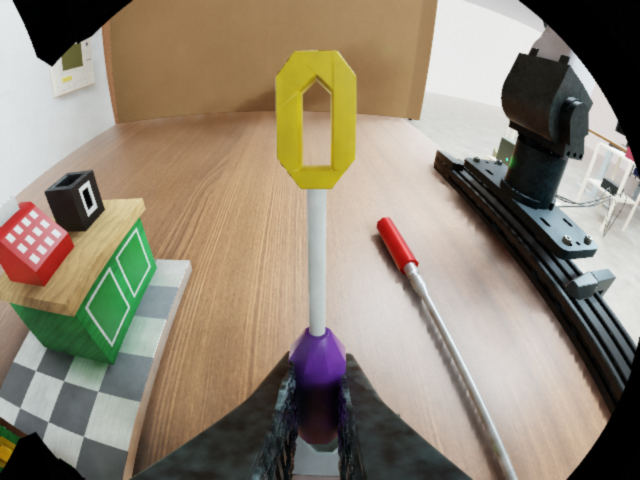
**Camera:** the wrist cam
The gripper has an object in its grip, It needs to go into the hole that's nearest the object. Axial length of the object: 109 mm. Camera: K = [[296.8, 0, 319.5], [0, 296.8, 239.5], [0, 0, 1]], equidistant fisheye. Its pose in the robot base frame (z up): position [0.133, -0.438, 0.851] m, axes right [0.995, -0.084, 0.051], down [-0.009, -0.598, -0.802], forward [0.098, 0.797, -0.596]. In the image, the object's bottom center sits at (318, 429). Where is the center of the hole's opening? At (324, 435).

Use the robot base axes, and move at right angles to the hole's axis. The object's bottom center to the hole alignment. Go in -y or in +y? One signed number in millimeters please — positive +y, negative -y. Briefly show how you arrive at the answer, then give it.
Move right ≈ 4.5 mm, along [1.00, -0.08, 0.00]
Move down in the image ≈ -6.6 mm, along [-0.08, -1.00, 0.00]
y: 4.5 × -0.08 + -6.6 × -1.0 = 6.2 mm
Answer: +6.2

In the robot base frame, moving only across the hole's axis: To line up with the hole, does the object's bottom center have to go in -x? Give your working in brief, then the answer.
Move right ≈ 4.5 mm, along [1.00, -0.08, 0.00]
Move down in the image ≈ -6.6 mm, along [-0.08, -1.00, 0.00]
x: 4.5 × 1.0 + -6.6 × -0.08 = 5.0 mm
Answer: No

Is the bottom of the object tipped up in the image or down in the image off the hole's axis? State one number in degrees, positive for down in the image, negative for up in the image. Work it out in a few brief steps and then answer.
Bottom at (318, 429)
50 mm back along its center line: (317, 318)
If it were straight, that would be at (329, 362)
The difference has a component of 47.4 px up in the image
At about 3.58 px/mm, that's 47.4 / 3.58 = 13.2 mm
Its top leans asin(13.2 / 50) = 15° that way, so its bottom points down in the image
Answer: +15

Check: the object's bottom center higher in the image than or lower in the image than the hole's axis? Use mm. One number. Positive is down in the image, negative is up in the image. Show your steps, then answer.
Bottom at (318, 429), hole at (324, 435)
Gap along the axis ≈ 31.5 mm
Pushed straight in, it lands at (314, 448)
Its miss has a component of 13.4 px down in the image
Scale that way ≈ 2.03 px/mm
Offset = 13.4 / 2.03 = 6.6 mm
Answer: +6.6

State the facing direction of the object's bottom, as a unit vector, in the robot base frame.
[0.03, -0.27, -0.96]

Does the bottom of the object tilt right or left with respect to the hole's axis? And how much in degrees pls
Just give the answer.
Right, 3°

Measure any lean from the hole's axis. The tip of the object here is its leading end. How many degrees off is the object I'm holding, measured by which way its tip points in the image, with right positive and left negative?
3°

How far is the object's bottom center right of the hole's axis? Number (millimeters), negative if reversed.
-4.5
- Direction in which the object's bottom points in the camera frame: [0.00, 0.93, 0.36]
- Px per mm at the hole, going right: 2.2
